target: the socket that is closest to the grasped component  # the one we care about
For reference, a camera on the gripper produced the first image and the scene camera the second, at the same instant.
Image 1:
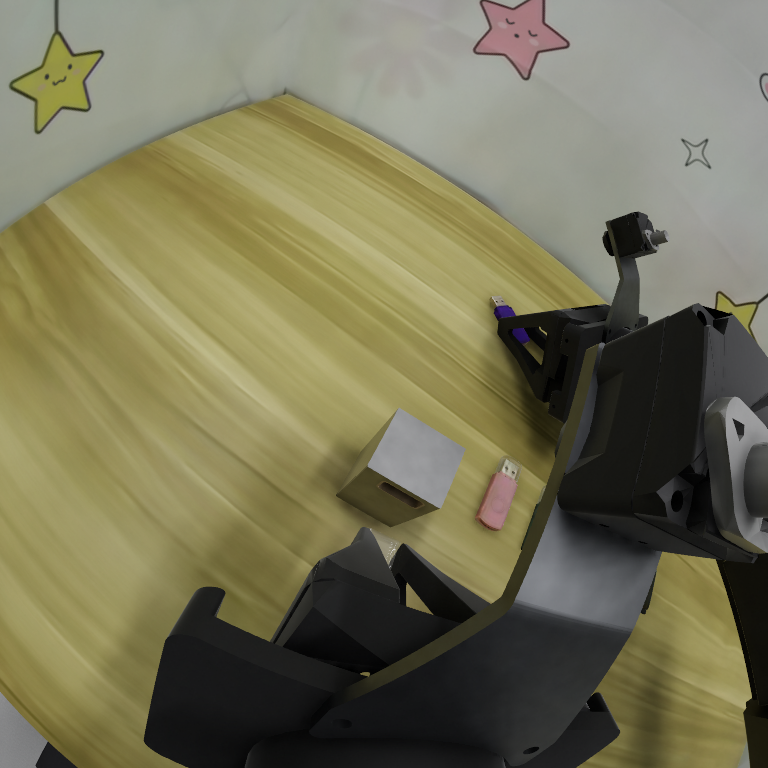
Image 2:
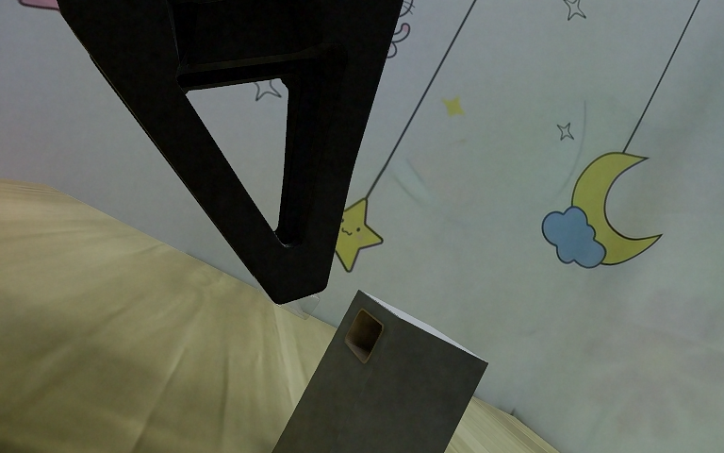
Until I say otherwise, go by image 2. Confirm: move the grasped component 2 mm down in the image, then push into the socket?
Not yet. Swing the grasped component's tail end 2.4° down in the image and 7.3° away from the camera, pivoting on its leading end. Roll it 7.8° counterclockwise, as seen from its tail end. Then make that move, and slide it straight in.
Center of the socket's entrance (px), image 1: [400, 495]
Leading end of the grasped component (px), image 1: [381, 535]
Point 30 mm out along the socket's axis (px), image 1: [370, 553]
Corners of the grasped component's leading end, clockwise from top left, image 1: [361, 528], [368, 526], [402, 542], [393, 543]
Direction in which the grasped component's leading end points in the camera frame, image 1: [0.31, -0.75, 0.58]
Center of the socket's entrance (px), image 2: [363, 333]
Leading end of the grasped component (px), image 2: [306, 298]
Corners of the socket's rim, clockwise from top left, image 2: [361, 308], [383, 327], [365, 363], [344, 339]
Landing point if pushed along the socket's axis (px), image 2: [366, 327]
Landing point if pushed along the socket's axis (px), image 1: [402, 494]
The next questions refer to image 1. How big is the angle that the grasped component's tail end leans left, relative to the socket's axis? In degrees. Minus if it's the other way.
-7.5
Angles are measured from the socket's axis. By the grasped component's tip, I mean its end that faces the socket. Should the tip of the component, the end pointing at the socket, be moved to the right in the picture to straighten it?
Yes
